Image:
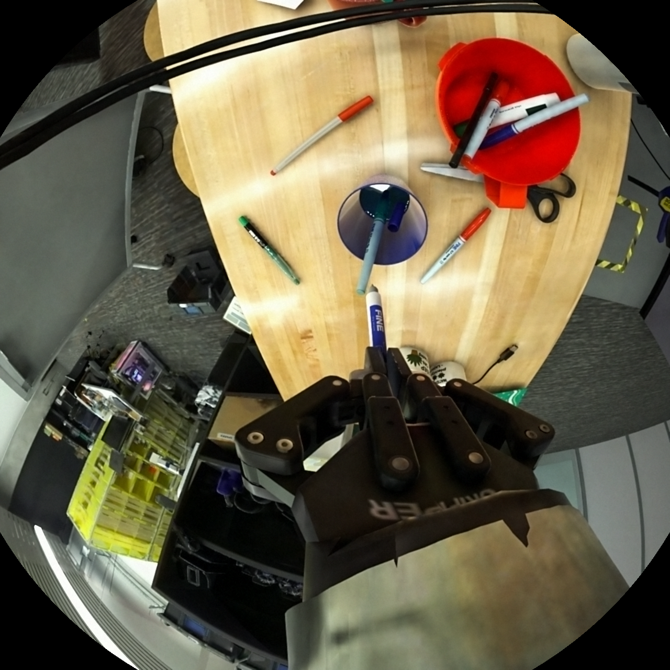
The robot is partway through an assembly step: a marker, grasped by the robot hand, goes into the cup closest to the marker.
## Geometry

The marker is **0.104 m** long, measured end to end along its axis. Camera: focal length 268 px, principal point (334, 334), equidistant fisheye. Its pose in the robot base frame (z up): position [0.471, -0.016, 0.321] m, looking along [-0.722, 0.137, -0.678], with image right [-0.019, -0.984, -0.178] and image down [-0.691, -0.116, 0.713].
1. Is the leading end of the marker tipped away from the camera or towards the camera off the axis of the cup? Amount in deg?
towards, 7 degrees
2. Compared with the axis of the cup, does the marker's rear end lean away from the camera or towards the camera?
away
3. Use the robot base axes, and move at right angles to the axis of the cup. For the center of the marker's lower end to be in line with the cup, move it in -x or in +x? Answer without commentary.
+x
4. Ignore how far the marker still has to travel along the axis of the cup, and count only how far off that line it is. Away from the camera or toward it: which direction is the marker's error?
Away from the camera.
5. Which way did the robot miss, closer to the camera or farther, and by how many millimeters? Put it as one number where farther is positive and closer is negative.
+32.8 mm
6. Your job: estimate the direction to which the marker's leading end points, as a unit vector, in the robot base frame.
[0.12, 0.15, -0.98]
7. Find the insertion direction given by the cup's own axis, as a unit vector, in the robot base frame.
[0.00, 0.00, -1.00]
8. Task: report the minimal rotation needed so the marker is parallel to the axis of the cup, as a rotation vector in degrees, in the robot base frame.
[-9, 7, 0]
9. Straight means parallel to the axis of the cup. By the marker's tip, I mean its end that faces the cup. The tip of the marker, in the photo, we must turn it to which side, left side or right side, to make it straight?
right
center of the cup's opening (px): (382, 226)
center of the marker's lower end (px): (372, 284)
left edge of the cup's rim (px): (338, 222)
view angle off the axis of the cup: 23 degrees
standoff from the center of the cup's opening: 44.7 mm
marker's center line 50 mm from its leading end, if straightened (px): (366, 326)
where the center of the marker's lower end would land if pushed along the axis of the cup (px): (375, 257)
